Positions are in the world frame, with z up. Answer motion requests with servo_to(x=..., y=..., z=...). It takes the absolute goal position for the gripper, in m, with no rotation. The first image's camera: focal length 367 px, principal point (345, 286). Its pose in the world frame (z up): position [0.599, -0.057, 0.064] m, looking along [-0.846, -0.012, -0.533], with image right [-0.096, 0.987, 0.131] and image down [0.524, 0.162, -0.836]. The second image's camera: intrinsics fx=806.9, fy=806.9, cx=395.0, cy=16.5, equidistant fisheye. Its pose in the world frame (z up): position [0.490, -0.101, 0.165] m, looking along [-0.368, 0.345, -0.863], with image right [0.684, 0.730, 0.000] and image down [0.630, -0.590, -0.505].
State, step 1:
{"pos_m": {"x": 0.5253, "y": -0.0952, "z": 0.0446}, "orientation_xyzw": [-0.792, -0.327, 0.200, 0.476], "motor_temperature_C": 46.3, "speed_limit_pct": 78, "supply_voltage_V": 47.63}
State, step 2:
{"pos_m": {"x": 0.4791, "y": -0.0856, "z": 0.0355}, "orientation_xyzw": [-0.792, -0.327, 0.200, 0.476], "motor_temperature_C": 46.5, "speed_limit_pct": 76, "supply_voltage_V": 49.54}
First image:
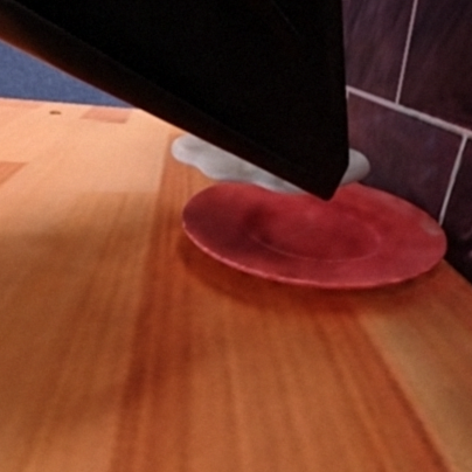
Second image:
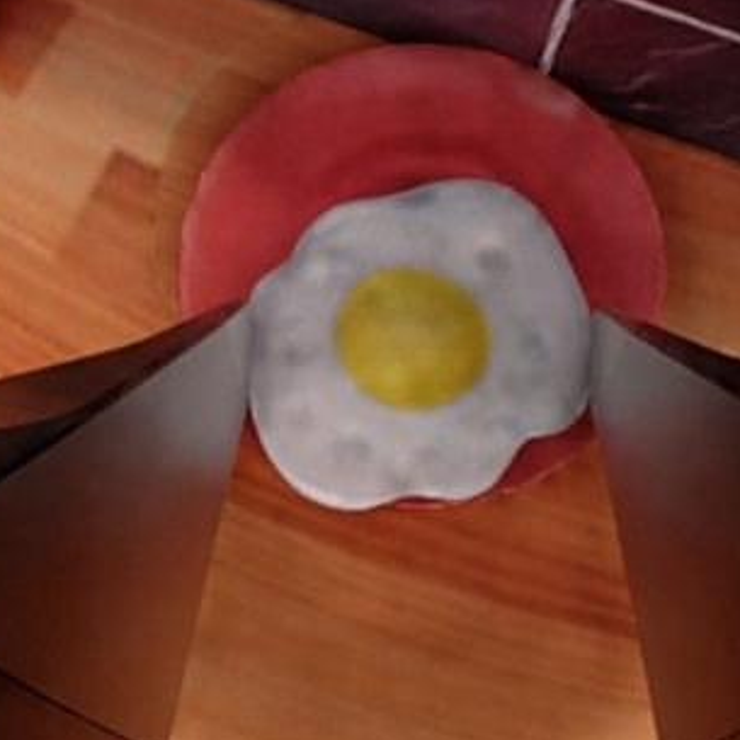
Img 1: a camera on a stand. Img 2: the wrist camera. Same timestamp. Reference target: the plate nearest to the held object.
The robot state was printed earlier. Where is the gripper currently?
{"x": 0.4791, "y": -0.0856, "z": 0.0355}
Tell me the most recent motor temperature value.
46.5 C
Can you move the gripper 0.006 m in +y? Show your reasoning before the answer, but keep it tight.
Now at {"x": 0.4791, "y": -0.0856, "z": 0.0355}
Move by {"x": 0.0000, "y": 0.0060, "z": 0.0000}
x: 0.4791 + 0.0000 = 0.4791
y: -0.0856 + 0.0060 = -0.0796
z: 0.0355 + 0.0000 = 0.0355
Final answer: servo_to(x=0.4791, y=-0.0796, z=0.0355)
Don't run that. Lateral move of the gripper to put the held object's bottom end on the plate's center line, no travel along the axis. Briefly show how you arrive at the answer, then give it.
Now at {"x": 0.4791, "y": -0.0856, "z": 0.0355}
Move by {"x": -0.0108, "y": 0.0148, "z": 0.0000}
x: 0.4791 - 0.0108 = 0.4683
y: -0.0856 + 0.0148 = -0.0708
z: 0.0355 + 0.0000 = 0.0355
Final answer: servo_to(x=0.4683, y=-0.0708, z=0.0355)
